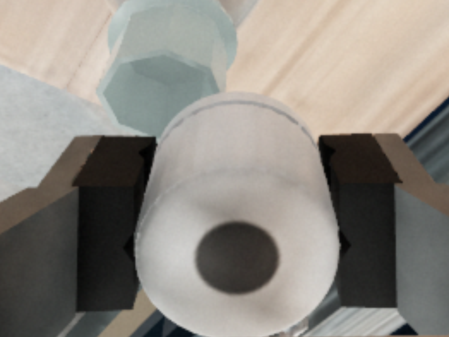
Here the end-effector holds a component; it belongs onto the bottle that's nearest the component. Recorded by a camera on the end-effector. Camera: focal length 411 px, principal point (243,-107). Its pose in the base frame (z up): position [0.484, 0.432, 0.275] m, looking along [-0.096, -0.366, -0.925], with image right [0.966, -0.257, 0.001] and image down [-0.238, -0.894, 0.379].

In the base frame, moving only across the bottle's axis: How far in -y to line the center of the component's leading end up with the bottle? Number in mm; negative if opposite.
-11.3
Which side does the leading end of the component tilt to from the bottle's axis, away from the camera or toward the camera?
Away
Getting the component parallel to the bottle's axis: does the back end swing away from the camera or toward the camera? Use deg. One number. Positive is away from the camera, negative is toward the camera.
14
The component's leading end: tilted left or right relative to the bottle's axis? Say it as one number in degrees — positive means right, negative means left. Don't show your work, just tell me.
1
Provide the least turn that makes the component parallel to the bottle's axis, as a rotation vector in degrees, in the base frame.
[13, -4, 0]
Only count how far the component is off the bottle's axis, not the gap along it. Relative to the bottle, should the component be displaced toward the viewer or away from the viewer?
Toward the viewer
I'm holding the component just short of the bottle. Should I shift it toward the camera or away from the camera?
I should shift it toward the camera.
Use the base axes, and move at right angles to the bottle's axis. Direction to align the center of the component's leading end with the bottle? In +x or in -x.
-x
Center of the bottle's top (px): (160,99)
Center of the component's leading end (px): (237,165)
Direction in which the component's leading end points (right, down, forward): [-0.01, -0.15, 0.99]
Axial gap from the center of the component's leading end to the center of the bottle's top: 8.6 mm
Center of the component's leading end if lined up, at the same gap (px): (151,138)
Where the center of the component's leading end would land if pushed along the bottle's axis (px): (237,125)
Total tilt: 14 deg
